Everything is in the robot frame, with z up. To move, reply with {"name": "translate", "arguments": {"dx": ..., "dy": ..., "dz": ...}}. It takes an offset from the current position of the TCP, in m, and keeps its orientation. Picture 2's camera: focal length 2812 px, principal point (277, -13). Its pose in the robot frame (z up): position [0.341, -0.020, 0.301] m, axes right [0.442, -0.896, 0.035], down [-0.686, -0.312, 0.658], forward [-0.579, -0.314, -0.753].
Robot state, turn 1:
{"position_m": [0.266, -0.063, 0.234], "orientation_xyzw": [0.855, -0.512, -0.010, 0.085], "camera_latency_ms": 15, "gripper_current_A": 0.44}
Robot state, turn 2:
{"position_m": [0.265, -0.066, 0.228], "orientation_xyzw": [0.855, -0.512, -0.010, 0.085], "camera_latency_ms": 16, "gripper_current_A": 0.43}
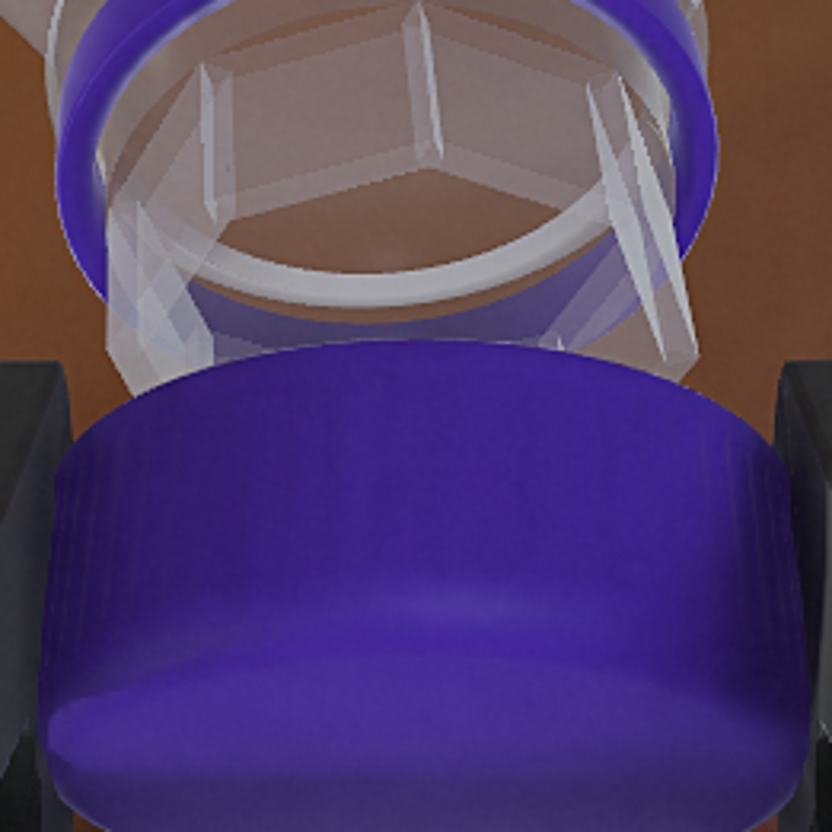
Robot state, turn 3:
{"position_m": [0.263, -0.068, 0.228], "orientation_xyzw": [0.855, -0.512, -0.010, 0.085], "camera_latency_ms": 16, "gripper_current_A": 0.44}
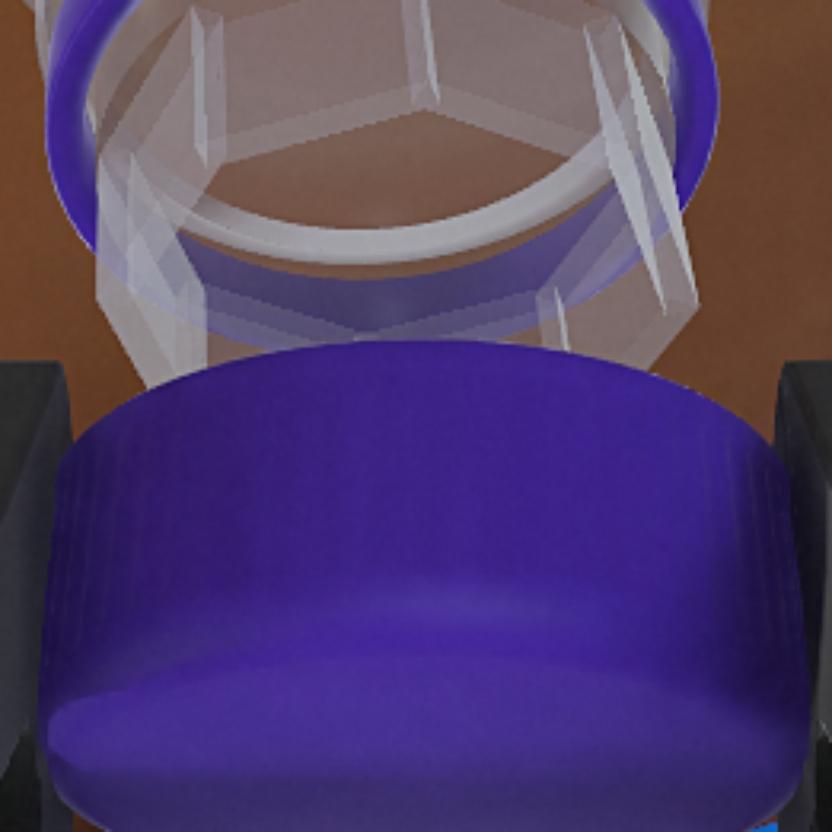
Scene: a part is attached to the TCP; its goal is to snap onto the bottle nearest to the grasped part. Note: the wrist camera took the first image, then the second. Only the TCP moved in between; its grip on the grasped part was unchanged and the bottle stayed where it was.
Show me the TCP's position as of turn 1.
[0.266, -0.063, 0.234]

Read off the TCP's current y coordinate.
-0.068
